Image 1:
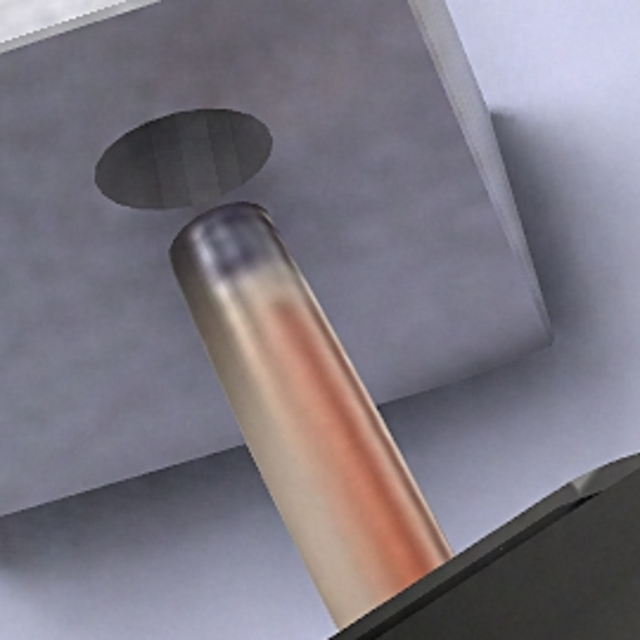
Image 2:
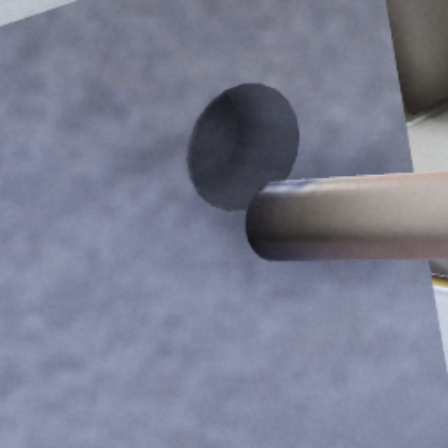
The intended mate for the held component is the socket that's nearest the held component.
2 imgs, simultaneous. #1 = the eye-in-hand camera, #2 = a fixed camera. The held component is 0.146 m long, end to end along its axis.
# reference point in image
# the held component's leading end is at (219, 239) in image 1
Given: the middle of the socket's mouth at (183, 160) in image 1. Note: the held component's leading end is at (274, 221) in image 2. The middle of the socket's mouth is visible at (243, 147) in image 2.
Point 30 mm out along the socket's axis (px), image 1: (248, 493)
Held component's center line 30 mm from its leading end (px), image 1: (363, 523)
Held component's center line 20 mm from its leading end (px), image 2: (413, 215)
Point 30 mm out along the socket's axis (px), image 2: (413, 177)
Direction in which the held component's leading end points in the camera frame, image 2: [-0.67, -0.09, 0.74]
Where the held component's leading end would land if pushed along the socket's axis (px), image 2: (258, 217)
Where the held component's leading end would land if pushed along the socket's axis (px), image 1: (213, 208)
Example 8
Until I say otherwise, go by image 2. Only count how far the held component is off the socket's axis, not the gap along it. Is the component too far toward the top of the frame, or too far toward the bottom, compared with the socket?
Too far toward the bottom
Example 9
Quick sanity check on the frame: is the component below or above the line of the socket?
Below
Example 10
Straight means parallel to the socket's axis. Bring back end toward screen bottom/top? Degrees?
Toward screen bottom, 10.5°
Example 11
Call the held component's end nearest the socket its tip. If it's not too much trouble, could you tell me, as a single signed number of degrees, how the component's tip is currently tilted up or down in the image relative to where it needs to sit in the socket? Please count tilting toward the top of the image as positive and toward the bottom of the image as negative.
-10.5°
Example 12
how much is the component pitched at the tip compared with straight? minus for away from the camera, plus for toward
+9.8°
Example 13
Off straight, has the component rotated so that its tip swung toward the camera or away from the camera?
Toward the camera
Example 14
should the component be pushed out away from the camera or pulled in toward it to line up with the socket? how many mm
pulled in toward the camera, 3.8 mm
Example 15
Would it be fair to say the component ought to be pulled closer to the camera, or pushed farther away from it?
pulled
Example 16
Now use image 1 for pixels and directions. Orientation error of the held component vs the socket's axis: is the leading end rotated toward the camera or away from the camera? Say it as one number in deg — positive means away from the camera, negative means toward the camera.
7.5
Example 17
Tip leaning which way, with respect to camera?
Away from the camera.
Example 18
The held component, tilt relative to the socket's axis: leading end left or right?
Left
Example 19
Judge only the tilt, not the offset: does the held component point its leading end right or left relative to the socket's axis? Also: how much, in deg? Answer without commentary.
Left, 12.3°
